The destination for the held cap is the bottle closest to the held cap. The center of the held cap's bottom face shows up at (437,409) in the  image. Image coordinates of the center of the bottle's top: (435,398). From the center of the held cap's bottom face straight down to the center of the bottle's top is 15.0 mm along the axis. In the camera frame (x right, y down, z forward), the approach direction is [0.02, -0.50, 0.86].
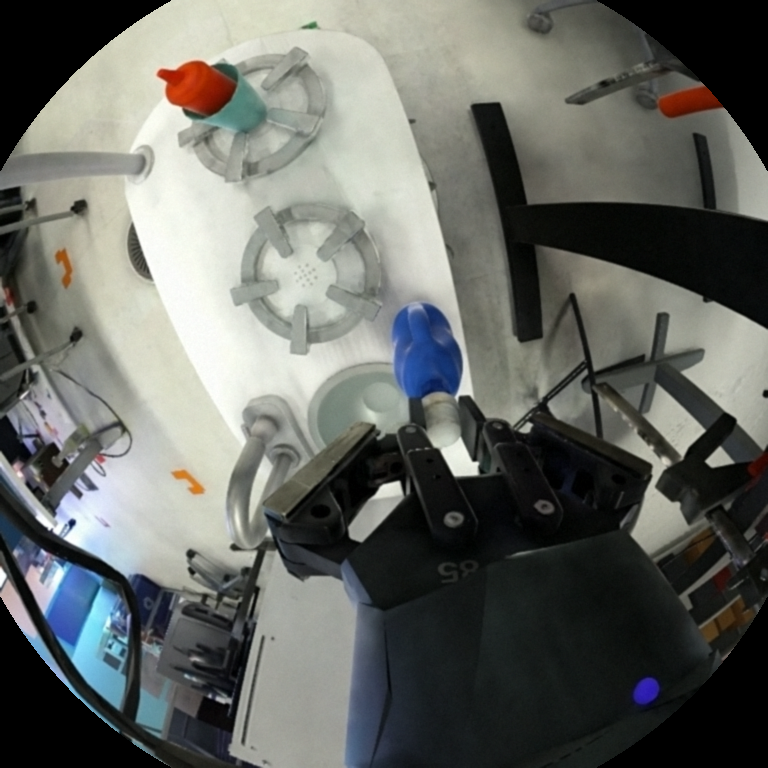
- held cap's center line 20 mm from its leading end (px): (442,430)
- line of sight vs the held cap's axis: 36°
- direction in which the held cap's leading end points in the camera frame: [0.01, -0.50, 0.87]
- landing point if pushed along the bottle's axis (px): (434,395)
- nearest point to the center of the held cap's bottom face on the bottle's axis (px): (438,412)

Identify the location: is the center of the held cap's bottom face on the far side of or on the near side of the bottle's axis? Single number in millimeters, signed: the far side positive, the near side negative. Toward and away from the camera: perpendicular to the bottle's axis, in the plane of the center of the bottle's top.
-2.2

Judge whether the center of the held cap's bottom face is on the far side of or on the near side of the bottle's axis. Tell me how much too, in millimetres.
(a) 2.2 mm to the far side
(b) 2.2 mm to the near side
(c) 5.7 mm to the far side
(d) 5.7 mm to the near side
b

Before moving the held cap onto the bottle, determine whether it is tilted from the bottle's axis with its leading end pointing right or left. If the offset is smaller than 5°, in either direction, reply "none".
none
